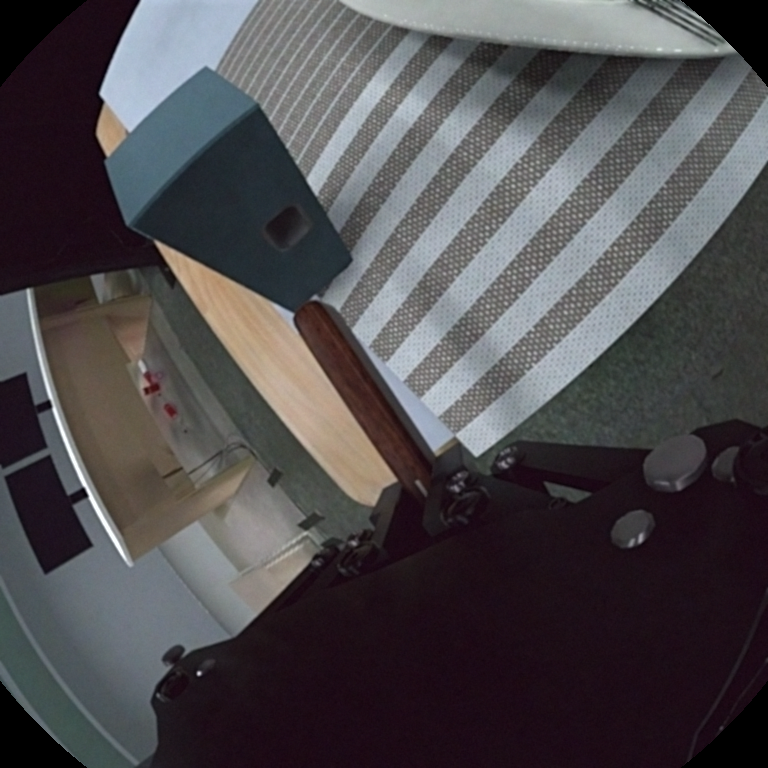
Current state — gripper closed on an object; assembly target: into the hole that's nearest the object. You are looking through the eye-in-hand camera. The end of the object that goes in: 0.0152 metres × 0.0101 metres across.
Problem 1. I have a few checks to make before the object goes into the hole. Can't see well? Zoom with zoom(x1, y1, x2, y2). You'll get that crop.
zoom(110, 200, 500, 590)
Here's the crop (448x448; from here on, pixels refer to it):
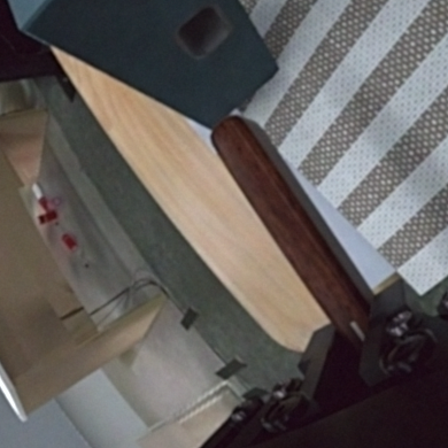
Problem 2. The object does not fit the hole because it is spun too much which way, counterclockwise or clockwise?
counterclockwise
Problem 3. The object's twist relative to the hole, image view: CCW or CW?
CCW
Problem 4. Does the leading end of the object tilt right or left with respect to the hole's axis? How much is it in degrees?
Right, 4.3°
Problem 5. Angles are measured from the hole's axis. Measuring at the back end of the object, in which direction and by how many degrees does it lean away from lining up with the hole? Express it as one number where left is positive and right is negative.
+4.3°
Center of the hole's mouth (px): (204, 32)
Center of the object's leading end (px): (229, 123)
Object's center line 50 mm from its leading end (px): (346, 297)
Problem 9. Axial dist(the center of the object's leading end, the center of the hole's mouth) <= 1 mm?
No
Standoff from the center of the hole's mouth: 27 mm
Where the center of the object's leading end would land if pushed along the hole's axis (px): (175, 54)
